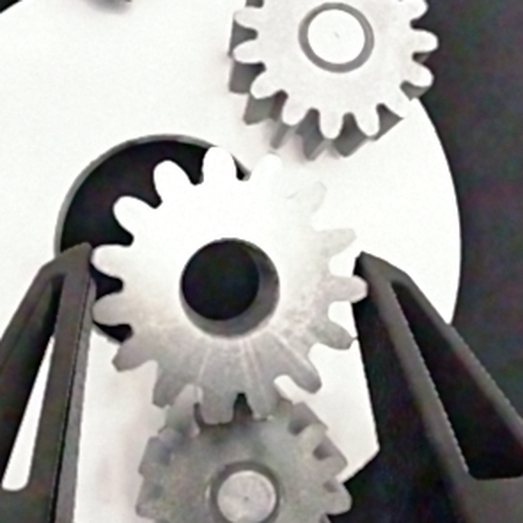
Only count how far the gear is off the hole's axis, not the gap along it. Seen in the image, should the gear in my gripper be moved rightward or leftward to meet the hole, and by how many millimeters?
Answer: Leftward, 11.5 mm
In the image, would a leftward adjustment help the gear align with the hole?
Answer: Yes
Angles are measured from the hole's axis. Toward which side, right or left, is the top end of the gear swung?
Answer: right
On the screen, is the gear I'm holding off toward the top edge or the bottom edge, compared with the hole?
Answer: bottom
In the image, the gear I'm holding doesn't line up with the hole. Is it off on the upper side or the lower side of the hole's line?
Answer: lower
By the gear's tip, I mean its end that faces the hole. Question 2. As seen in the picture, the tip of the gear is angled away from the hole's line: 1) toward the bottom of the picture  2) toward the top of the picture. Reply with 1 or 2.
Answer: 2
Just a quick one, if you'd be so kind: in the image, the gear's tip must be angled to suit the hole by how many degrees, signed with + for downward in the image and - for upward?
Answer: +2.5°
